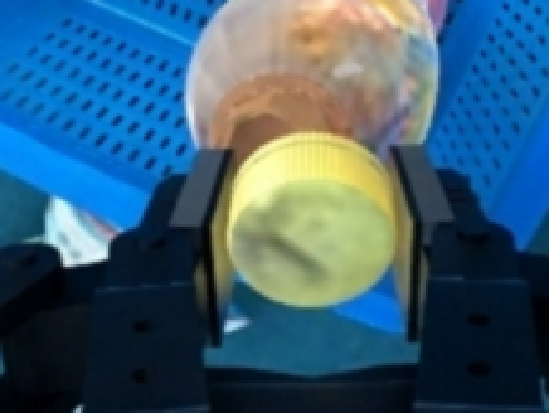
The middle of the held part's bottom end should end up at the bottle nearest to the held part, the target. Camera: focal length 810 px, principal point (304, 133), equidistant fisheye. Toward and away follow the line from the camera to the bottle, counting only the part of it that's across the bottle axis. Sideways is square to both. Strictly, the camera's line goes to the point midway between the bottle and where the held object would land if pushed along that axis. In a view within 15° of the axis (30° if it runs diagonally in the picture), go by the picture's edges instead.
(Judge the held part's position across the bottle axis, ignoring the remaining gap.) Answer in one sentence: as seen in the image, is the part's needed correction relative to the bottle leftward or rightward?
Its needed correction is leftward.
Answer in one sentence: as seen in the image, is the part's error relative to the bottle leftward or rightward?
Its error is rightward.
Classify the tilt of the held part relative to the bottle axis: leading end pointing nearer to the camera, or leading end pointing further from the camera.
Nearer
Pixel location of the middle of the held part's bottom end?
(312, 201)
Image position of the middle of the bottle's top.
(268, 164)
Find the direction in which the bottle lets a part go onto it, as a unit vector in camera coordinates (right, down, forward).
[0.16, -0.34, 0.93]
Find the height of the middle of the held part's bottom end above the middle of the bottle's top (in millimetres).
12.5 mm
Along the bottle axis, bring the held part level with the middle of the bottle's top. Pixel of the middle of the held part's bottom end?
(321, 176)
